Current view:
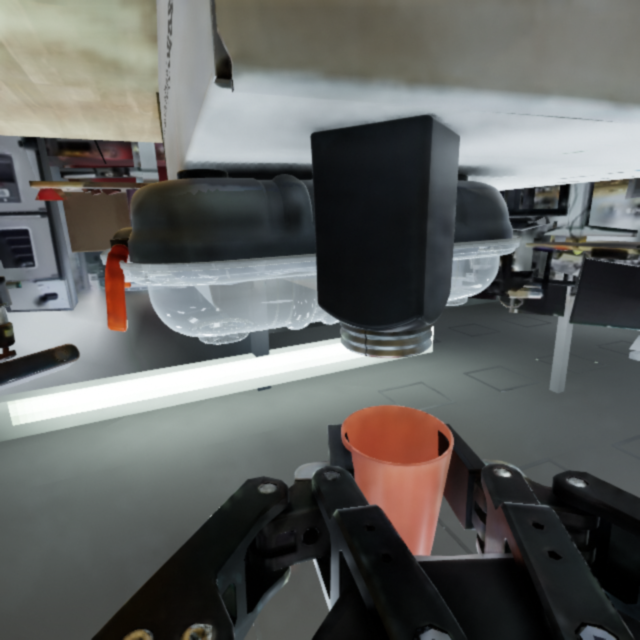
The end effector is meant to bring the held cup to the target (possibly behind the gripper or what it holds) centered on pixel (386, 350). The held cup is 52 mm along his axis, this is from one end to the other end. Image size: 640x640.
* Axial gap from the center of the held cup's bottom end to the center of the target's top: 31 mm
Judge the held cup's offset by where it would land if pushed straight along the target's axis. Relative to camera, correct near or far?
Near
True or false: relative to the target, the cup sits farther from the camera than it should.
True
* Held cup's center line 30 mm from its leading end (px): (393, 499)
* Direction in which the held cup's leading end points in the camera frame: [-0.01, -0.97, -0.25]
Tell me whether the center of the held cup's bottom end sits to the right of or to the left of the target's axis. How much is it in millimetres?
Right, 4 mm
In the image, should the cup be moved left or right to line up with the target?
Left
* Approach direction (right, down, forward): [-0.03, -0.97, -0.25]
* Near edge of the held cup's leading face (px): (396, 463)
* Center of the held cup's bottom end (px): (396, 429)
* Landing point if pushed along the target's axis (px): (398, 349)
